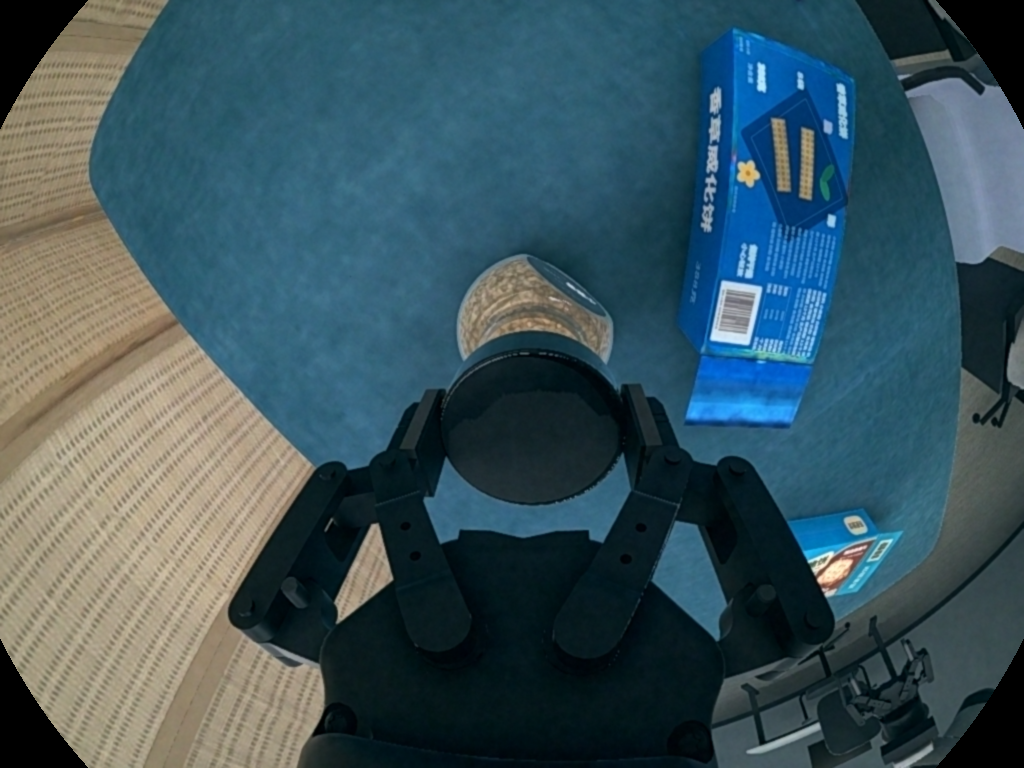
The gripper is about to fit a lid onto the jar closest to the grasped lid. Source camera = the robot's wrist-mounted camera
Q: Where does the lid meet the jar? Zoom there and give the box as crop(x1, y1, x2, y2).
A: crop(360, 250, 640, 530)
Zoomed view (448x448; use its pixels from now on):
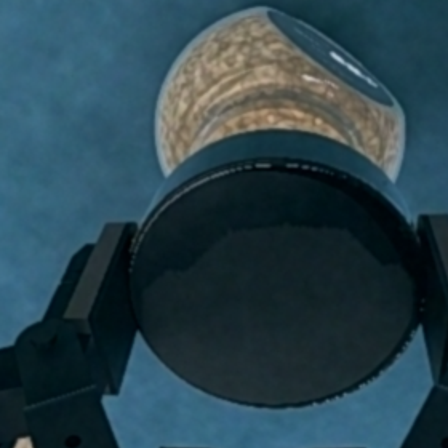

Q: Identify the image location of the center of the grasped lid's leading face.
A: (278, 258)

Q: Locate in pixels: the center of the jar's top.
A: (276, 190)

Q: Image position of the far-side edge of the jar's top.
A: (271, 272)

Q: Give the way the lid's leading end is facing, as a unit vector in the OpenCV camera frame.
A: [0.08, -0.45, 0.89]

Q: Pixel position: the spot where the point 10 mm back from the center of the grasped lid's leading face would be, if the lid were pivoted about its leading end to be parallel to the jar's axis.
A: (277, 281)

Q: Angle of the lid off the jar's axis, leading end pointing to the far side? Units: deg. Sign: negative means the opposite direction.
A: +0.7

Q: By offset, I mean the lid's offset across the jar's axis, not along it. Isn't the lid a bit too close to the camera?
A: Yes

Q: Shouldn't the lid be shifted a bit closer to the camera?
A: No

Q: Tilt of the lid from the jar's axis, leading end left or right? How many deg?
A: 0.2° right

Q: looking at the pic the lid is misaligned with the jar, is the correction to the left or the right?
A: to the left

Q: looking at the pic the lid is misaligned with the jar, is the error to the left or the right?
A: to the right

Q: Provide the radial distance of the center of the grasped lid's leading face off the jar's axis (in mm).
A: 7.3
